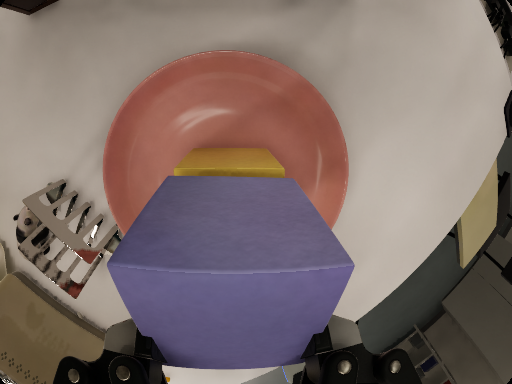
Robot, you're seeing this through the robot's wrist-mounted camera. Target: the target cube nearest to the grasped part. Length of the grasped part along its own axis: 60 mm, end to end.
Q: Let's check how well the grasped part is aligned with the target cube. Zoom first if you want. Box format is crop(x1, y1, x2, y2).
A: crop(130, 84, 430, 384)
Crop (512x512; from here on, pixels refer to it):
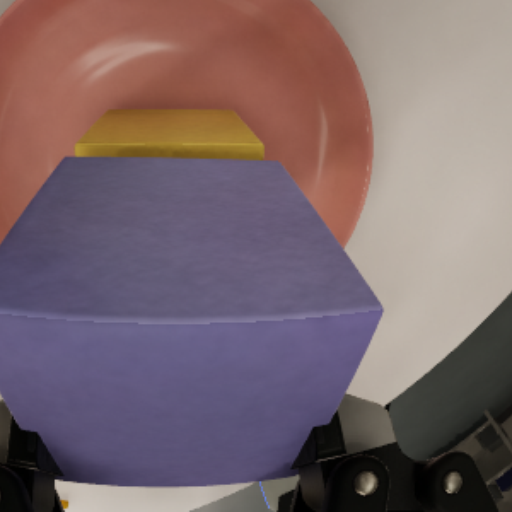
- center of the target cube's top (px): [169, 231]
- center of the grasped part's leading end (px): [170, 250]
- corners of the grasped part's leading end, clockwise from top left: [63, 154], [280, 159], [255, 318], [85, 317]
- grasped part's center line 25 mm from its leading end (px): [171, 306]
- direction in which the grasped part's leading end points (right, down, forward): [-0.10, -0.40, 0.91]
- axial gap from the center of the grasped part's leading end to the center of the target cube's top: 12.8 mm
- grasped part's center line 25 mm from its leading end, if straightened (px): [171, 303]
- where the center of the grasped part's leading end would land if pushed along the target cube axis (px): [170, 229]
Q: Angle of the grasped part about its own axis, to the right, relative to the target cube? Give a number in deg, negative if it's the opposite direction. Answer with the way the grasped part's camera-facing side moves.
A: 1.3
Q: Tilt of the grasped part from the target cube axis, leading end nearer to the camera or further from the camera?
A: nearer
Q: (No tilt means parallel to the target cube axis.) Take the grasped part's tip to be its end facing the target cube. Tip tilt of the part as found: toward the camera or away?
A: As found, the tip is tilted 2.4° toward the camera.
